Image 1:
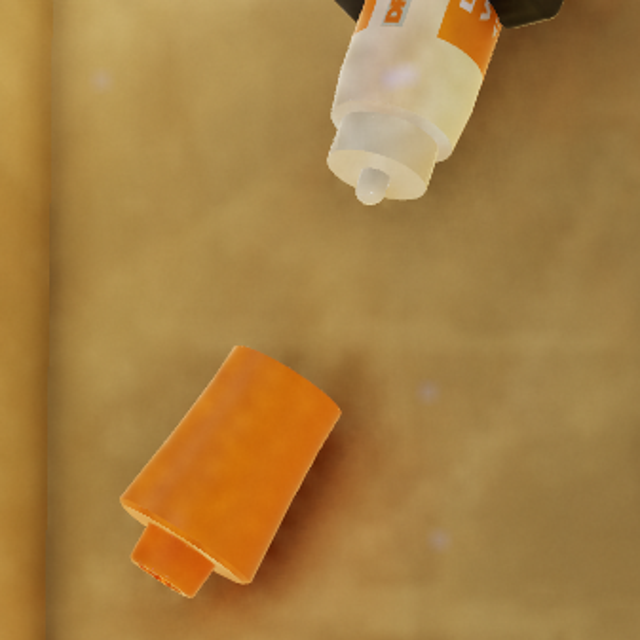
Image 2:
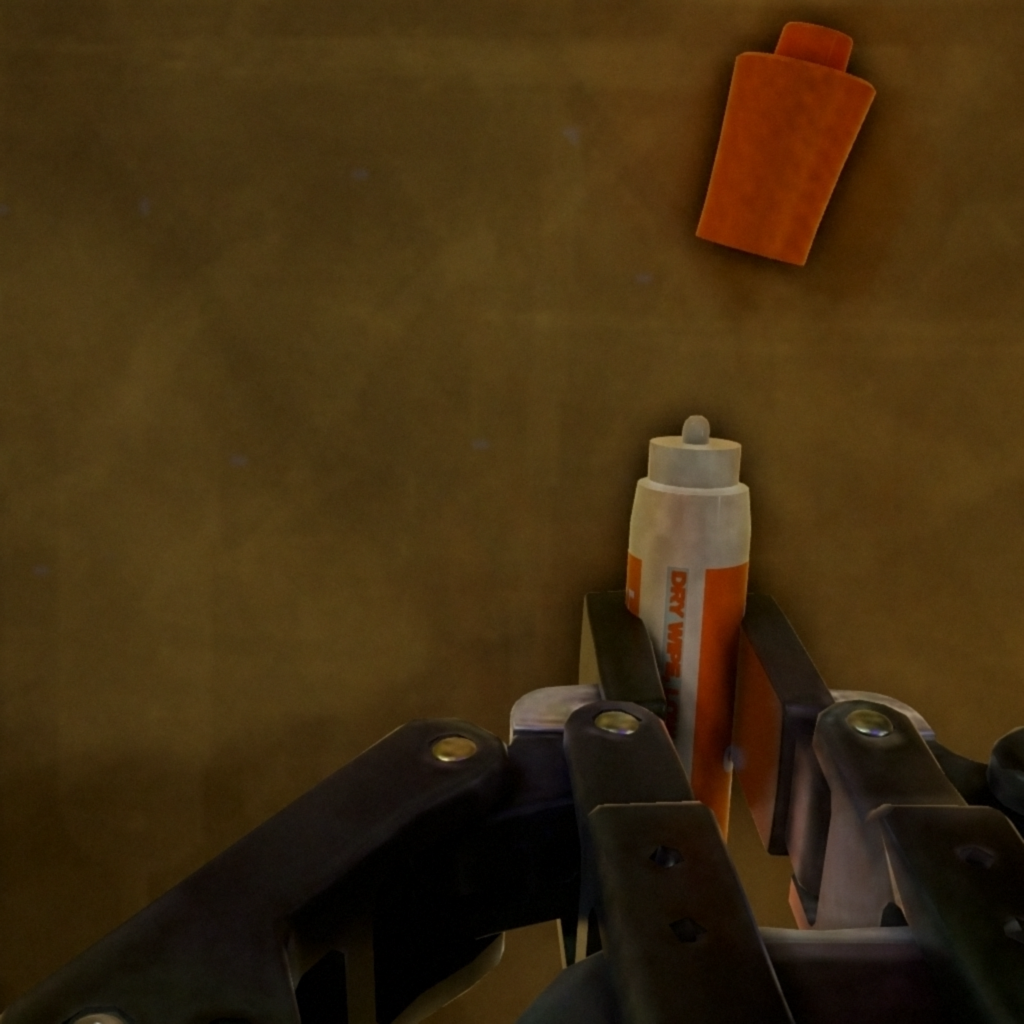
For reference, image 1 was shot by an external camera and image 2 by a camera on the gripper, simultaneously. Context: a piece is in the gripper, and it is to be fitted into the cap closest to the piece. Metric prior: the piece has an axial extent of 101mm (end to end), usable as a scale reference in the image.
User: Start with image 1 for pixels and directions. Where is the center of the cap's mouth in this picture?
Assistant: [287, 380]
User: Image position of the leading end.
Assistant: [366, 203]
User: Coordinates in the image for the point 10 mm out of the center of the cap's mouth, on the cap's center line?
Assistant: [330, 313]
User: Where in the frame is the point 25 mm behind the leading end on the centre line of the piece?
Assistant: [428, 28]
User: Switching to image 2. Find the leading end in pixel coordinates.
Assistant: [697, 415]
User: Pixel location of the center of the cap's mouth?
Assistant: [749, 250]
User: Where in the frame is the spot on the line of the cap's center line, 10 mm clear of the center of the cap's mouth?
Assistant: [727, 320]
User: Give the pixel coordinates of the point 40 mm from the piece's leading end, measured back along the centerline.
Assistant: [679, 684]
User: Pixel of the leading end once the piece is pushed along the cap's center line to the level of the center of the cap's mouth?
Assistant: [749, 251]
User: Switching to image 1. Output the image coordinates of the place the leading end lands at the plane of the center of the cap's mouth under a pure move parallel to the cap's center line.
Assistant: [265, 358]
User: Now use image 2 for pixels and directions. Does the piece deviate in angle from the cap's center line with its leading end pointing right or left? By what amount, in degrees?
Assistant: Left, 14°
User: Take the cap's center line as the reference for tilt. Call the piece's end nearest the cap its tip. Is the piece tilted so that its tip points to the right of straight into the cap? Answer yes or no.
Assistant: no
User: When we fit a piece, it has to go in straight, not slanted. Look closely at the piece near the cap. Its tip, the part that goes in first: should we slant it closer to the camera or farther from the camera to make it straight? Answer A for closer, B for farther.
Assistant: A
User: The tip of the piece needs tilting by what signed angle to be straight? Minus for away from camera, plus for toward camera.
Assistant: +3°
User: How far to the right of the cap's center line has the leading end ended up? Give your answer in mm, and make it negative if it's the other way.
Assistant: 0.1
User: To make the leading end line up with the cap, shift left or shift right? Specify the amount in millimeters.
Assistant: Left, 0.1 mm
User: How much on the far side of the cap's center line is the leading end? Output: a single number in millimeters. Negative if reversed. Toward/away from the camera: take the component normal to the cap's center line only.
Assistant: -5.6
